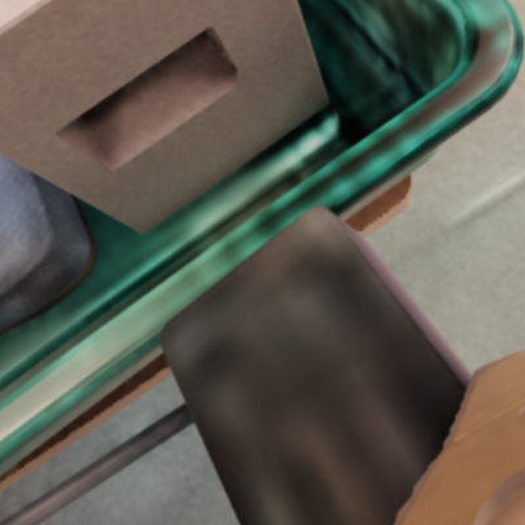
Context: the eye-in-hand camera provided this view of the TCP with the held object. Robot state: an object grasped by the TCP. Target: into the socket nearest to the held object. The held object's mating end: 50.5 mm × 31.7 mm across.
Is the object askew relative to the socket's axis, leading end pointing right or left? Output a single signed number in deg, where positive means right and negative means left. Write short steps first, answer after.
Leading end at (264, 277)
50 mm back along its center line: (383, 479)
If it were straight, that would be at (388, 475)
The difference has a component of 6.0 px left
At about 4.93 px/mm, that's 6.0 / 4.93 = 1.2 mm
Its back end leans asin(1.2 / 50) = 1° that way, so its leading end points right
Answer: +1

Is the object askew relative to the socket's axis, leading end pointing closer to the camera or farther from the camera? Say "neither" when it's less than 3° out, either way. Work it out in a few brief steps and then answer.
If it were straight, the object would be seen about 74° from end-on
It's seen about 67° from end-on
Its back end leans 74 - 67 = 7° closer to the camera, so its leading end points farther from the camera
Answer: Farther

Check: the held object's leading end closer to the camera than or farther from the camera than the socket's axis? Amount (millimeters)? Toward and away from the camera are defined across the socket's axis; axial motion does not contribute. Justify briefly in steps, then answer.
Leading end at (264, 277), socket at (157, 104)
Gap along the axis ≈ 59.6 mm
Pushed straight in, it lands at (158, 109)
Its miss has a component of 4.9 px farther from the camera
Scale that way ≈ 1.96 px/mm
Offset = 4.9 / 1.96 = 2.5 mm
Answer: 2.5 mm farther

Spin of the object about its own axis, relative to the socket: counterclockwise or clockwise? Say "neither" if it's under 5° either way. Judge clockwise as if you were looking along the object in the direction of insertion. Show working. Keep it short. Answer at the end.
Across its leading end, its midline runs from (191, 335) to (338, 217)
Matched to the socket, that would run from (184, 333) to (342, 222)
So it's rolled about 9° counterclockwise
Answer: Counterclockwise

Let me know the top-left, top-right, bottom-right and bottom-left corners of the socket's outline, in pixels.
(54, 133), (212, 24), (244, 81), (110, 173)

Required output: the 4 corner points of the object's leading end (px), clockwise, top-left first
(155, 328), (315, 199), (358, 233), (222, 341)

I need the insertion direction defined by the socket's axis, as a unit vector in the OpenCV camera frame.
[-0.53, -0.72, 0.46]

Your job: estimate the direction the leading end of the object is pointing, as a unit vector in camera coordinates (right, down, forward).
[-0.48, -0.67, 0.57]
